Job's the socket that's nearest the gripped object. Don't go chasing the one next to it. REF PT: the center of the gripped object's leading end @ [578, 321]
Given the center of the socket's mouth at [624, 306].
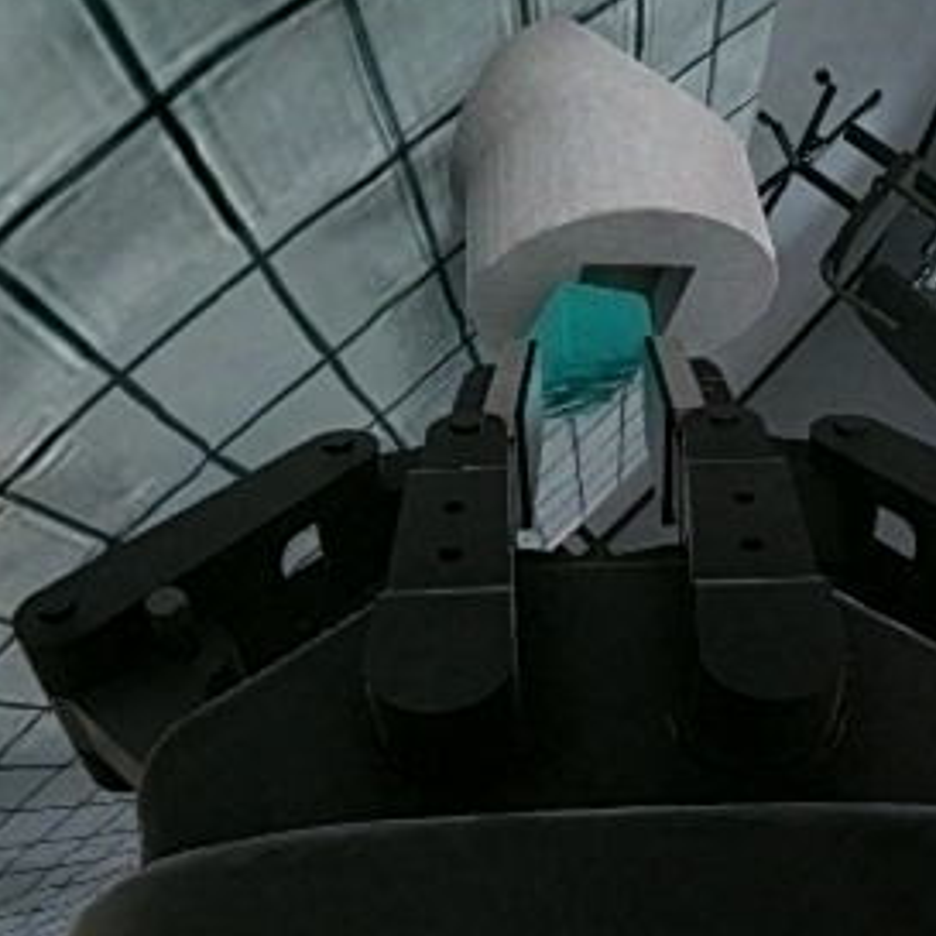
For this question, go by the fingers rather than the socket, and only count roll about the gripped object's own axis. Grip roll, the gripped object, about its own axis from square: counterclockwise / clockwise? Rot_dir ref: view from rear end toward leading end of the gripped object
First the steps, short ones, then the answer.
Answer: Across its leading end, its midline runs from [537, 314] to [619, 327]
Square in the fingers, that would run from [534, 324] to [623, 318]
So it's rolled about 23° clockwise
So: clockwise

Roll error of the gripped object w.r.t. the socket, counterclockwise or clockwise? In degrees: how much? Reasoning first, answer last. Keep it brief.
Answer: Across its leading end, its midline runs from [537, 314] to [619, 327]
Matched to the socket, that would run from [534, 320] to [622, 322]
So it's rolled about 13° clockwise
So: clockwise, 13°

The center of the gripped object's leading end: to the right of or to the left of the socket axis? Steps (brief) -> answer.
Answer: Leading end at [578, 321], socket at [624, 306]
Gap along the axis ≈ 0.4 mm
Pushed straight in, it lands at [578, 319]
Its miss has a component of 47.1 px left
Scale that way ≈ 4.59 px/mm
Offset = 47.1 / 4.59 = 10.3 mm
So: left

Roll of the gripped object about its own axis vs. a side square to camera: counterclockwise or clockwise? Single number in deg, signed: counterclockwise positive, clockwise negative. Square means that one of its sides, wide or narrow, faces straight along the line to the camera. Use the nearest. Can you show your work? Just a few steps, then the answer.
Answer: Across its leading end, its midline runs from [537, 314] to [619, 327]
Square to the camera, that would run from [534, 324] to [623, 317]
So it's rolled about 24° clockwise
So: -24

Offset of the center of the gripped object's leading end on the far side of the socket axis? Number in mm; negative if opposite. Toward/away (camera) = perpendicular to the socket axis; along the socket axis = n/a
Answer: 3.4

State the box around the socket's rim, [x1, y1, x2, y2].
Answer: [560, 263, 697, 342]

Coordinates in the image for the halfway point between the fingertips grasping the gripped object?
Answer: [592, 396]

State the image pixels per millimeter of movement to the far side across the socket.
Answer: 2.4

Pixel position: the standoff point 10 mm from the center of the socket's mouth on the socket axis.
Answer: [630, 347]
